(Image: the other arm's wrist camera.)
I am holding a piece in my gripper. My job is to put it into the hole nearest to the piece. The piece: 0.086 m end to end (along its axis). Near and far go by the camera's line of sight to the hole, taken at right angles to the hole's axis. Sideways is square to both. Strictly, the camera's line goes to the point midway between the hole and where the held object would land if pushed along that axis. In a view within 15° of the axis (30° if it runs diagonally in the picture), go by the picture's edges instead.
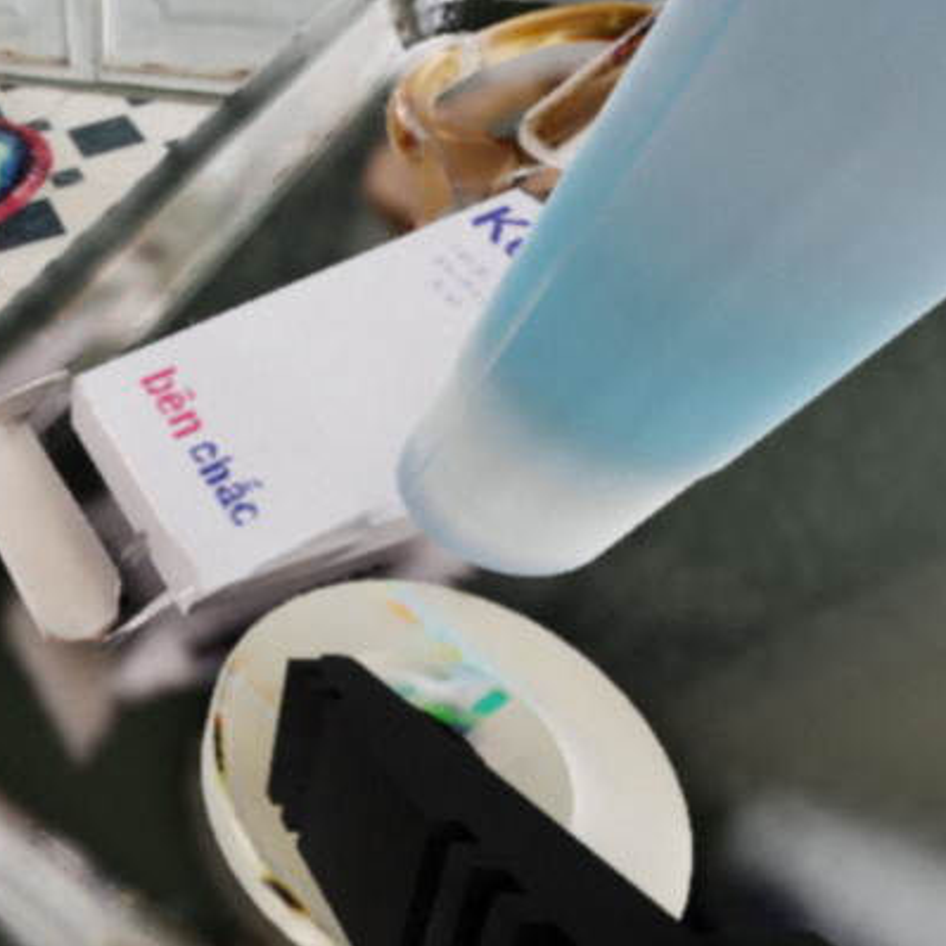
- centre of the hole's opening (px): [431, 756]
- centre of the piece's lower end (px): [502, 487]
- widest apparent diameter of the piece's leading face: 228 px
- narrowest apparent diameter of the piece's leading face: 155 px
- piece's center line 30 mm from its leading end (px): [741, 219]
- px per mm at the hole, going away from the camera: 7.9
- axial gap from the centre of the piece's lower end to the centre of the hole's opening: 21 mm
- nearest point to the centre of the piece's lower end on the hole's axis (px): [517, 688]
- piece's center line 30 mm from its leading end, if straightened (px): [705, 206]
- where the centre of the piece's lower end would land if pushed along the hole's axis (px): [430, 586]
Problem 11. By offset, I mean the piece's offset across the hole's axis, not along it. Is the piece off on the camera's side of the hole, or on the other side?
the other side
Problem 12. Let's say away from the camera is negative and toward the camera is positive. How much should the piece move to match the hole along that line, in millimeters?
+19 mm
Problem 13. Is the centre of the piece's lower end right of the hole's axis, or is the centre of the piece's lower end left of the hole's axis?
left
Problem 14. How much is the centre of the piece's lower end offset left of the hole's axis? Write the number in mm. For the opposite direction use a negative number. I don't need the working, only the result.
+12
